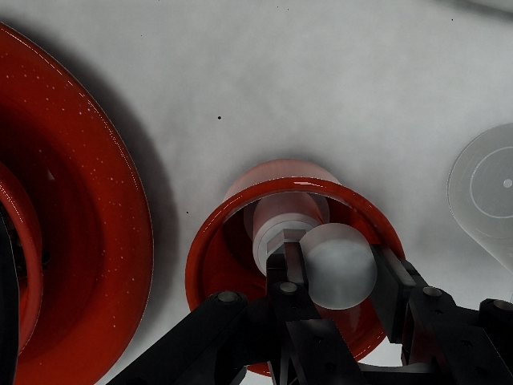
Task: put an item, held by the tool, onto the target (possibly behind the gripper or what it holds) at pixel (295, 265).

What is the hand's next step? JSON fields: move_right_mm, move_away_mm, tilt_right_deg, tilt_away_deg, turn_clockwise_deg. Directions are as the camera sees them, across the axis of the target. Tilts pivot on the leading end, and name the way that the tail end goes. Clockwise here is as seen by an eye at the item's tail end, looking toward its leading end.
{"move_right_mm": -15.9, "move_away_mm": 1.9, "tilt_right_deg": 0, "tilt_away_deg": -1, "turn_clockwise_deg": 0}
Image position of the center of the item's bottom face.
(332, 259)
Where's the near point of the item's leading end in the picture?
(323, 224)
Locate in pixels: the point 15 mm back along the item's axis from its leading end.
(339, 276)
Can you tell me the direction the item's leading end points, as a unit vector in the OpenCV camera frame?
[0.02, -0.28, 0.96]
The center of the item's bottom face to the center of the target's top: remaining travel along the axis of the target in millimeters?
7 mm
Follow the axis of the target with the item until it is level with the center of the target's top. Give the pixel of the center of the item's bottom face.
(329, 252)
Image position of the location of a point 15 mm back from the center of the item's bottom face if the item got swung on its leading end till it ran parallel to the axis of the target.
(339, 276)
